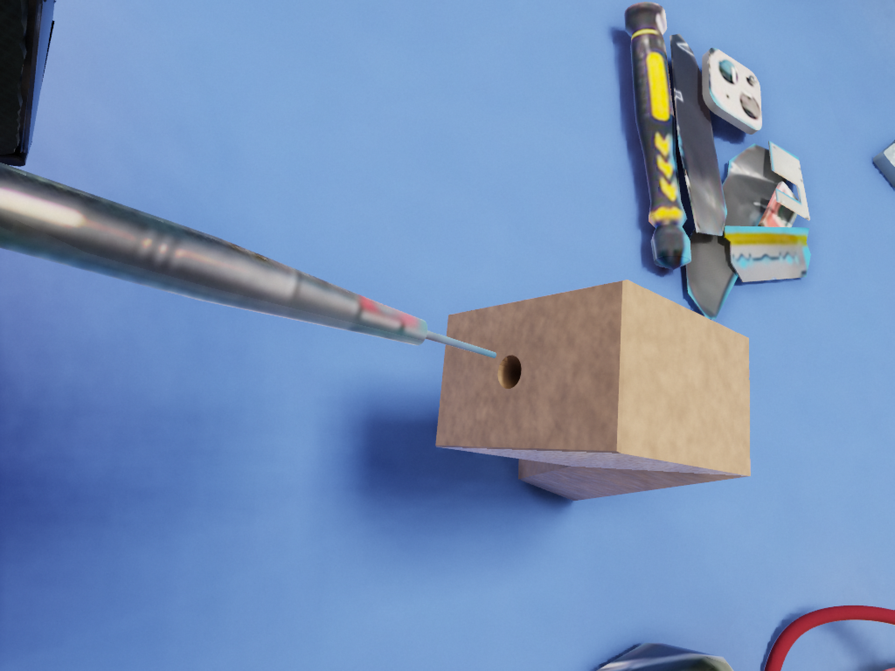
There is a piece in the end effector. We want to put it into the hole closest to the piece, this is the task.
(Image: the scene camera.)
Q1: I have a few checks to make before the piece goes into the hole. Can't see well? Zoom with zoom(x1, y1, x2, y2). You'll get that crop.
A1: zoom(390, 240, 590, 440)
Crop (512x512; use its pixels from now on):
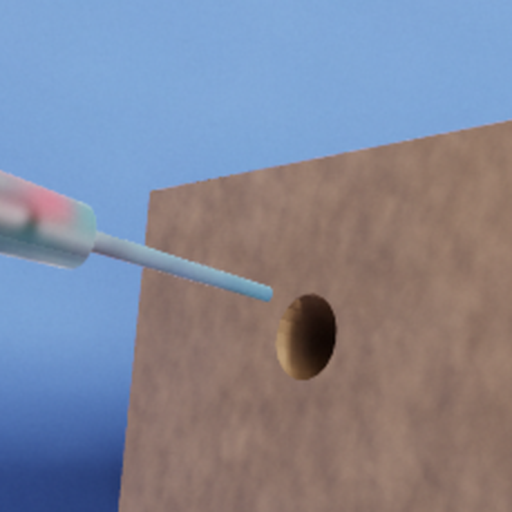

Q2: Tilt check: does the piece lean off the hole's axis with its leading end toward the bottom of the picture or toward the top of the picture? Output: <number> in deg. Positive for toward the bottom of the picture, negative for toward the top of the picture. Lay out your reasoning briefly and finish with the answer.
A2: Leading end at (267, 294)
20 mm back along its center line: (68, 234)
If it were straight, that would be at (65, 237)
The difference has a component of 3.5 px toward the top of the picture
At about 14.44 px/mm, that's 3.5 / 14.44 = 0.2 mm
Its tail end leans asin(0.2 / 20) = 1° that way, so its leading end points toward the bottom of the picture
=> 1

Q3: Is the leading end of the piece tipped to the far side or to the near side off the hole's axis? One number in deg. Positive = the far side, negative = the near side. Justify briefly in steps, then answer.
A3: If it were straight, the piece would be seen about 46° from end-on
It's seen about 46° from end-on
Its tail end leans 46 - 46 = 0°
=> 0

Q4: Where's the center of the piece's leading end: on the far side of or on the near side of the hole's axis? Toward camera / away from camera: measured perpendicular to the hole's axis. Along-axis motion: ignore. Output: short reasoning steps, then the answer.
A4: Leading end at (267, 294), hole at (306, 336)
Gap along the axis ≈ 6.8 mm
Pushed straight in, it lands at (327, 311)
Its miss has a component of 13.2 px to the near side
Scale that way ≈ 8.99 px/mm
Offset = 13.2 / 8.99 = 1.5 mm
=> near side

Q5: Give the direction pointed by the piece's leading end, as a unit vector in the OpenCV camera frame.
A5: [0.74, 0.23, 0.64]
